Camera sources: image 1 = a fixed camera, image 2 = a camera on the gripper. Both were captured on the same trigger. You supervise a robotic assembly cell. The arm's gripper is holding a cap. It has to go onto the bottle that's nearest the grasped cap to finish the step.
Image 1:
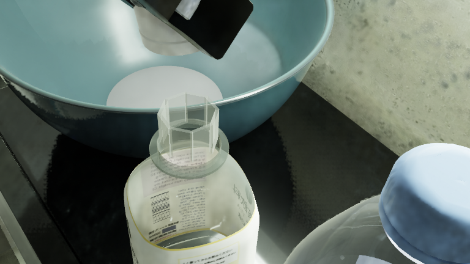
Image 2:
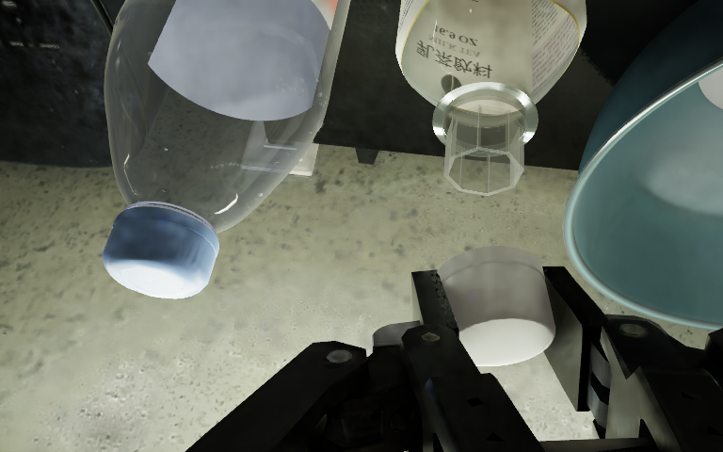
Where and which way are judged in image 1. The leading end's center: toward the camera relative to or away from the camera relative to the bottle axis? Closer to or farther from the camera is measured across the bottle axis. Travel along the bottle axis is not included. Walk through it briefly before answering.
Image 1: leading end at (184, 31), bottle at (188, 111)
Image 2: leading end at (487, 277), bottle at (482, 172)
Let g be the gap along the axis, d the offset away from image 1's camera, and s the offset to the right in image 1
s ≈ -1.0 mm
In image 1 it looks 27.1 mm out along the axis: 0.73 g + 0.68 d = 27.1
In image 2 it looks 2.0 mm across the axis (right is positive): 0.74 d - 0.67 s = 2.0
Solving: g = 35.4 mm, d = 1.8 mm
Answer: away
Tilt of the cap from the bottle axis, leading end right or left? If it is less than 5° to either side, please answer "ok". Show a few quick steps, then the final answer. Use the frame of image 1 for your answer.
Leading end at (184, 31)
10 mm back along its center line: (178, 5)
If it were straight, that would be at (183, 5)
The difference has a component of 5.4 px left
At about 3.08 px/mm, that's 5.4 / 3.08 = 1.8 mm
Its back end leans asin(1.8 / 10) = 10° that way, so its leading end points right
Answer: right
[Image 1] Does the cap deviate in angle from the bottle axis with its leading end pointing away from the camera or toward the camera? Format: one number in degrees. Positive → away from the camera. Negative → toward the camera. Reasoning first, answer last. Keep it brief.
If it were straight, the cap would be seen about 56° from end-on
It's seen about 60° from end-on
Its back end leans 60 - 56 = 4° away from the camera, so its leading end points toward the camera
Answer: -4
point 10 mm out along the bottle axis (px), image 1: (188, 91)
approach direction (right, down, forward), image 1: [-0.06, 0.70, 0.71]
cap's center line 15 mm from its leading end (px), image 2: (496, 326)
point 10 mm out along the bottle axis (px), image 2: (482, 199)
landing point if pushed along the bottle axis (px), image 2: (489, 173)
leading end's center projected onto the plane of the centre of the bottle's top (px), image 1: (185, 108)
